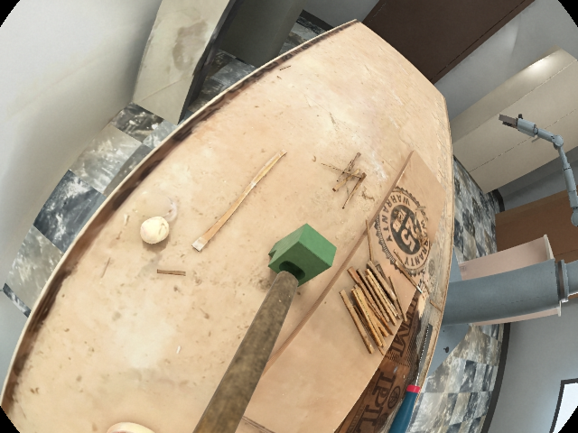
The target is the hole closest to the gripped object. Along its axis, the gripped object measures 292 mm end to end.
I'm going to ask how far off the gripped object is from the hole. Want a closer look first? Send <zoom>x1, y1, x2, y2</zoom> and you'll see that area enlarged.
<zoom>200, 230, 330, 360</zoom>
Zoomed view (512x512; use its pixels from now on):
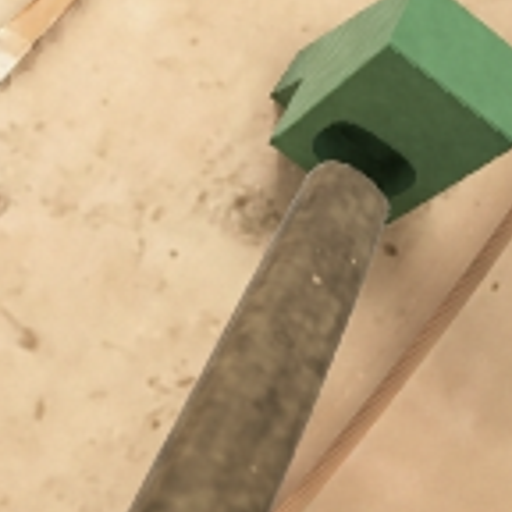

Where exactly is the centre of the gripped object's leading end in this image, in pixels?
(350, 188)

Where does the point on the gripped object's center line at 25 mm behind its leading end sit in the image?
(323, 249)

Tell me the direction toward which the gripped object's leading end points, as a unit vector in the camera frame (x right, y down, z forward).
[0.28, -0.44, 0.86]

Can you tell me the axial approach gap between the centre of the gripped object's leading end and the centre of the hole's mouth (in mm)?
10.2

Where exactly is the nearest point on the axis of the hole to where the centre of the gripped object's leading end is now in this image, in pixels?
(351, 187)

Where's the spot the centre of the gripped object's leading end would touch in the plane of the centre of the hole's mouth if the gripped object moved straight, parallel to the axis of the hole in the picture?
(362, 161)

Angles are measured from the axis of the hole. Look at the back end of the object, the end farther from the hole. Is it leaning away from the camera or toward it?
Toward it

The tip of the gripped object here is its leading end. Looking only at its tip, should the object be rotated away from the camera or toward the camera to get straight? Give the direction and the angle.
Toward the camera, 9°
